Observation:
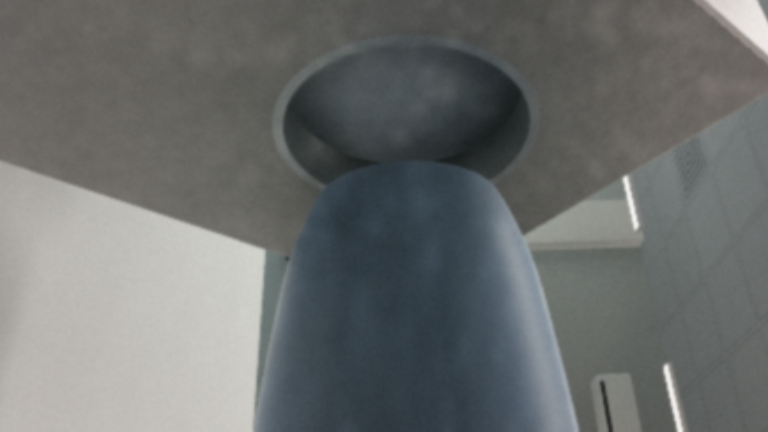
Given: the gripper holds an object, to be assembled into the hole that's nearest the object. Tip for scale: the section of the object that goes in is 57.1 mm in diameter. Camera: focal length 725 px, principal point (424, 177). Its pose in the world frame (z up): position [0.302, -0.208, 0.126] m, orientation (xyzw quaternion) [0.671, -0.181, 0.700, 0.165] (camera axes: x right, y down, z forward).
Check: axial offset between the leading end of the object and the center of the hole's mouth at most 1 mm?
no
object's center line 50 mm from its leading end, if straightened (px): (416, 395)
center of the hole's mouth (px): (407, 134)
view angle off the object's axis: 63°
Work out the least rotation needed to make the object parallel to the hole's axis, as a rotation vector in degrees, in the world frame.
[0, 0, -7]
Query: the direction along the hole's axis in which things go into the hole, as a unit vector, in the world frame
[0.90, 0.43, 0.00]
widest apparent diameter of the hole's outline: 247 px
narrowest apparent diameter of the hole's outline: 158 px
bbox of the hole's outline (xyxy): [283, 44, 529, 202]
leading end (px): (408, 204)
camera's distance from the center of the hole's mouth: 18.3 cm
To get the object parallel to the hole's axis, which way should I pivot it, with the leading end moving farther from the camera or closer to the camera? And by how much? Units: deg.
farther, 7°
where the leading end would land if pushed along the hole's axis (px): (407, 167)
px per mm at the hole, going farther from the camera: 2.5
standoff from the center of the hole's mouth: 1.2 cm
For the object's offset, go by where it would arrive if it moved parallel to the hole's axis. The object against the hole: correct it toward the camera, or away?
toward the camera
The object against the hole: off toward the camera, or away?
away
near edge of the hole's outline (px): (403, 43)
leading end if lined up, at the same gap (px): (409, 171)
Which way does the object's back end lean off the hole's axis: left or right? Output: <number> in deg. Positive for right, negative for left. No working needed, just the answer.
0
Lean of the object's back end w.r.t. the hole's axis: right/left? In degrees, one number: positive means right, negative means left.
0
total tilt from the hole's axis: 7°
